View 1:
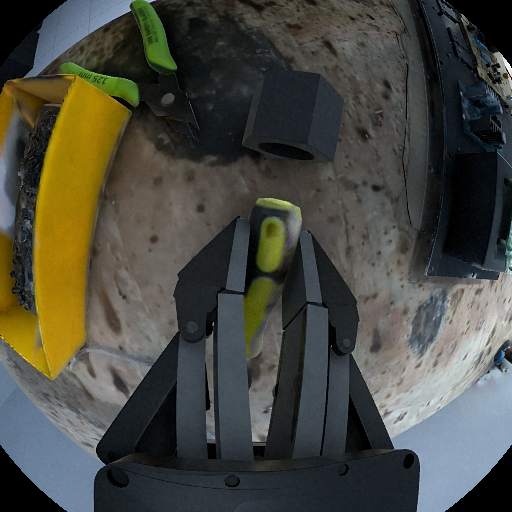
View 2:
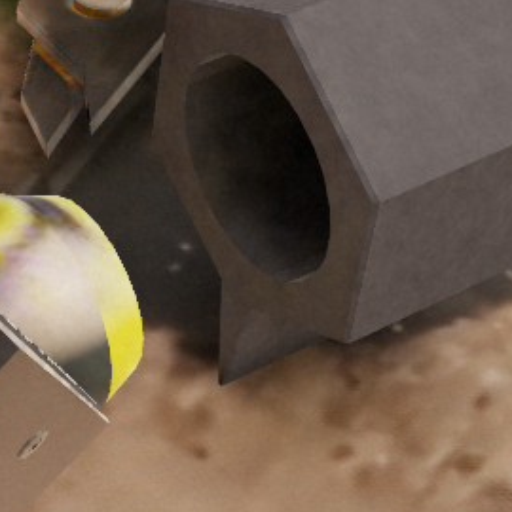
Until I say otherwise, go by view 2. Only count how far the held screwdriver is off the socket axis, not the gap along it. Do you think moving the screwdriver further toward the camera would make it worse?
No
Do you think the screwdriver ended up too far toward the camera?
No
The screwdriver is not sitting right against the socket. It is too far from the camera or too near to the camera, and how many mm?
Too far from the camera, by 0.7 mm.
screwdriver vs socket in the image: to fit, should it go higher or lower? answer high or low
high
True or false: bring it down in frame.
False
